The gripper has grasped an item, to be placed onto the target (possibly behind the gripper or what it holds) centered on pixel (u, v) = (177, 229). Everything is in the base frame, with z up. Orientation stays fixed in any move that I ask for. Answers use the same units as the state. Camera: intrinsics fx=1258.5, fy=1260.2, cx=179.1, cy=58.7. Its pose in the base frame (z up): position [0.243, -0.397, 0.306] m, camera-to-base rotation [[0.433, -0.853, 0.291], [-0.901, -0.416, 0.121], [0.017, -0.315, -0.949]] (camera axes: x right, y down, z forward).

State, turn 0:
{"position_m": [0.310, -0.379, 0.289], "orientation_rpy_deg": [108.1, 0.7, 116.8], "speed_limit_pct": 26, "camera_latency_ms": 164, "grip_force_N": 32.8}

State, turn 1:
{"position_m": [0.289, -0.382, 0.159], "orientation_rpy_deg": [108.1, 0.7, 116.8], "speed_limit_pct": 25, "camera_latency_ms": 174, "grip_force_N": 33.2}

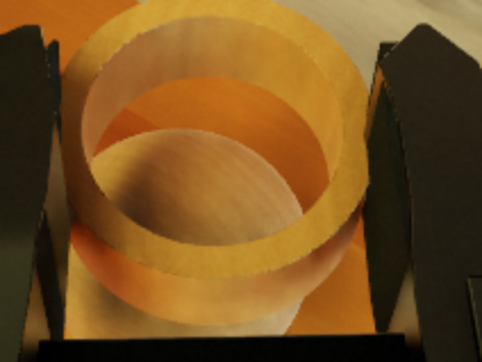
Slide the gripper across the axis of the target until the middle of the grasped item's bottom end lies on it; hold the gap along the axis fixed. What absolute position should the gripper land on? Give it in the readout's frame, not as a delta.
[0.284, -0.380, 0.159]

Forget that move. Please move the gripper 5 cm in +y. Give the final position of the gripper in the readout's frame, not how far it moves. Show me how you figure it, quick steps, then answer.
Now at [0.289, -0.382, 0.159]
Move by [0.000, 0.050, 0.000]
x: 0.289 + 0.000 = 0.289
y: -0.382 + 0.050 = -0.332
z: 0.159 + 0.000 = 0.159
Answer: [0.289, -0.332, 0.159]
